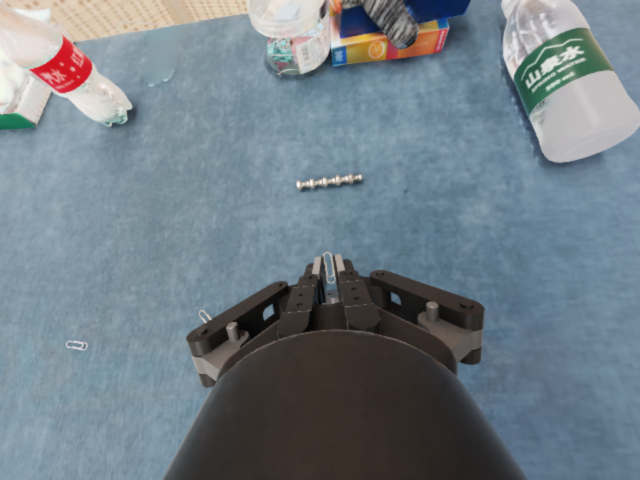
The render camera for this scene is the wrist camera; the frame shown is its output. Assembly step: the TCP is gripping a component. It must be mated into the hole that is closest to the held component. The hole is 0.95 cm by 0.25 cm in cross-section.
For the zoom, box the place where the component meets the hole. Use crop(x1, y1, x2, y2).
crop(280, 220, 380, 320)
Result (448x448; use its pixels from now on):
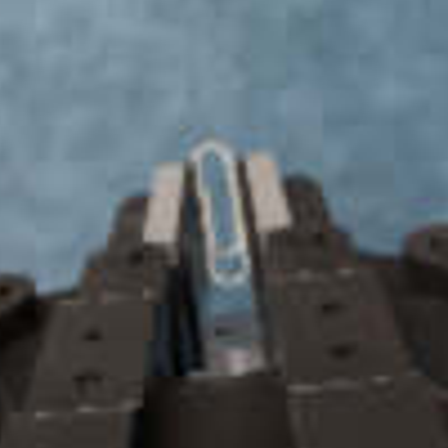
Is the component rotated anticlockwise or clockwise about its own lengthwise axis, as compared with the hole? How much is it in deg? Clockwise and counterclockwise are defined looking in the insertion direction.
Can't tell exactly from this view: somewhere between 26° clockwise and 22° anticlockwise. I'd look again from closer, or from another side.
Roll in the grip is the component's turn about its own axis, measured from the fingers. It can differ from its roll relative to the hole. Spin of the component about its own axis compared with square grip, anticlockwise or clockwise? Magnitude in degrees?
Unclear from this view: probably between 25° clockwise and 23° anticlockwise. I'd look again from closer, or from another side.
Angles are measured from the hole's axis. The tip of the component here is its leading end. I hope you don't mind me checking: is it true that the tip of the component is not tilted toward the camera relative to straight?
Yes
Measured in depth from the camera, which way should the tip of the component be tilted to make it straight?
Toward the camera
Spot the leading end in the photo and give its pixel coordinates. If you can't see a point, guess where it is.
[231, 284]
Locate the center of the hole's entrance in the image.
[239, 329]
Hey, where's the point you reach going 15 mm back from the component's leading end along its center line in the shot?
[221, 211]
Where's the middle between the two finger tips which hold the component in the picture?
[222, 224]
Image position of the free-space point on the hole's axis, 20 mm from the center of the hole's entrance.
[221, 228]
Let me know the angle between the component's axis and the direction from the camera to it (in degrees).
62
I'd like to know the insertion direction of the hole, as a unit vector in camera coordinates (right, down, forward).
[0.17, 0.97, 0.18]
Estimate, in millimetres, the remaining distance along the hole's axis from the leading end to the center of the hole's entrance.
8.1 mm
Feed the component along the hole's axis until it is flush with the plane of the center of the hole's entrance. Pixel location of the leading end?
[238, 324]
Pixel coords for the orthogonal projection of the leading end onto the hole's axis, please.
[232, 289]
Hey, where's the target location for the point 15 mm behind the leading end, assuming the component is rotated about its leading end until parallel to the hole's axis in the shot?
[218, 208]
